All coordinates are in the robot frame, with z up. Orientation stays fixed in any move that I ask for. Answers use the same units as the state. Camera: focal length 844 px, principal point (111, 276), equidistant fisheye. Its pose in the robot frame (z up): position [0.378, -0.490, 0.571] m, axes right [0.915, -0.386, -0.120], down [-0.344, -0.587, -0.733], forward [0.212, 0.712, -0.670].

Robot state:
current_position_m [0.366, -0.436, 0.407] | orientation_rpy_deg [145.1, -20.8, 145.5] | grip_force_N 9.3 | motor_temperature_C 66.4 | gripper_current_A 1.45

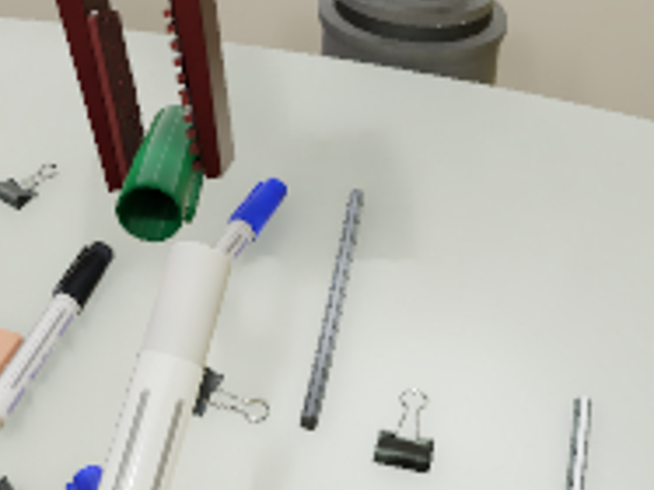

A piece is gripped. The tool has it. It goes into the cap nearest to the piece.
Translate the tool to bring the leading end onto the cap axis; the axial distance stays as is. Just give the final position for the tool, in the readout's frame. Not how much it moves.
[0.354, -0.428, 0.405]

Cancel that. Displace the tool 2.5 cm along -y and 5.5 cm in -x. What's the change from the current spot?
[-0.055, -0.025, 0.000]
